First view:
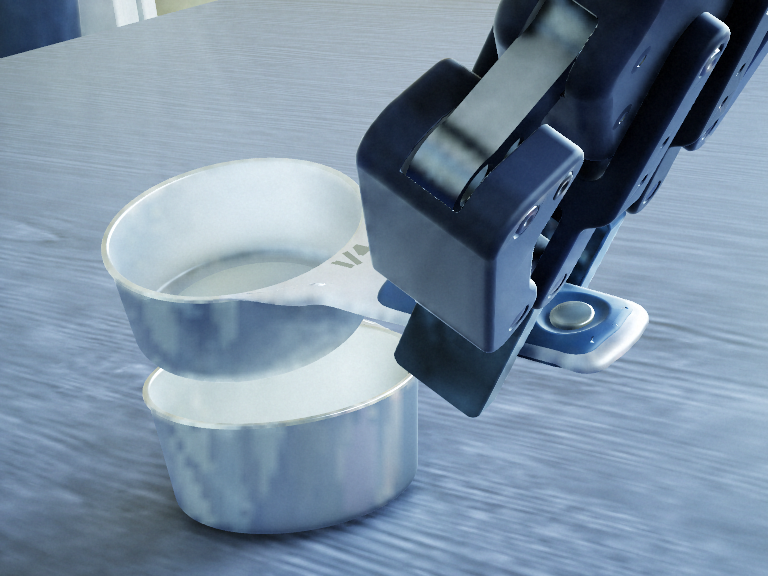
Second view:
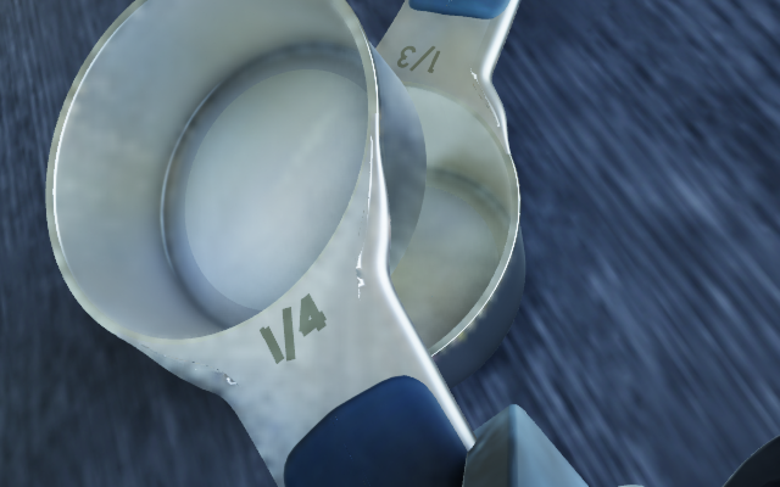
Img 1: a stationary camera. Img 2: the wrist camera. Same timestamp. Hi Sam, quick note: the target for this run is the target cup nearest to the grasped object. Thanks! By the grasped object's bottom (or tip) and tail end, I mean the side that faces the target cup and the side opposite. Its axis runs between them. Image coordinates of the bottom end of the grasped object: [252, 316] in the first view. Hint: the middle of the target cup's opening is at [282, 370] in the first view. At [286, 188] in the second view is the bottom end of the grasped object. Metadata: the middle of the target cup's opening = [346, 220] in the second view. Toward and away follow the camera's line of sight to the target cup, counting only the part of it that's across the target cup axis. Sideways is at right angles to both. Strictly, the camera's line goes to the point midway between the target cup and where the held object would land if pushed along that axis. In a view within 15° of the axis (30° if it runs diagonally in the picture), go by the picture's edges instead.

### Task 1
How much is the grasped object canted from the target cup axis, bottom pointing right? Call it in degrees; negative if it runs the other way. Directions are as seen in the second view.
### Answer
13

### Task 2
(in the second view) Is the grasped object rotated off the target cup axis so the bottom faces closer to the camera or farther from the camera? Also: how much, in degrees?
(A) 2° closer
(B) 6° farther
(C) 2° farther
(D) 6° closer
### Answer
B

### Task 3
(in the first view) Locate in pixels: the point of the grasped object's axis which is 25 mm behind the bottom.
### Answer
[234, 223]

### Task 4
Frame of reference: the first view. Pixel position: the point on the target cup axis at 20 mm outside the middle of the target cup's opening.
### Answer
[271, 289]

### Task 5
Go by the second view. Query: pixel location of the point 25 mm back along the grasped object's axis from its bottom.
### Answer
[192, 143]

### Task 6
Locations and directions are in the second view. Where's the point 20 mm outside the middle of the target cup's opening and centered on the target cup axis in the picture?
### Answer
[302, 165]

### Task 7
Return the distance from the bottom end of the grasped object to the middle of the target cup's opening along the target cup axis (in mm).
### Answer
15.0 mm

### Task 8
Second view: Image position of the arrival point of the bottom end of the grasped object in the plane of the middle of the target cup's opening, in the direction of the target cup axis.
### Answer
[320, 226]

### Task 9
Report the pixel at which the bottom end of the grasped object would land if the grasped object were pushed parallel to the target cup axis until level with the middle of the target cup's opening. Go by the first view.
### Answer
[261, 376]

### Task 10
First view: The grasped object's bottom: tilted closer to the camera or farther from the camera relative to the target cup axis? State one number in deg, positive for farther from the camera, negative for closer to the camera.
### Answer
14

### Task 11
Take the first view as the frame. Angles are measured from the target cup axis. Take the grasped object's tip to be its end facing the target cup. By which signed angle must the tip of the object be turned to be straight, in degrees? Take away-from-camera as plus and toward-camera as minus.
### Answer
-14°
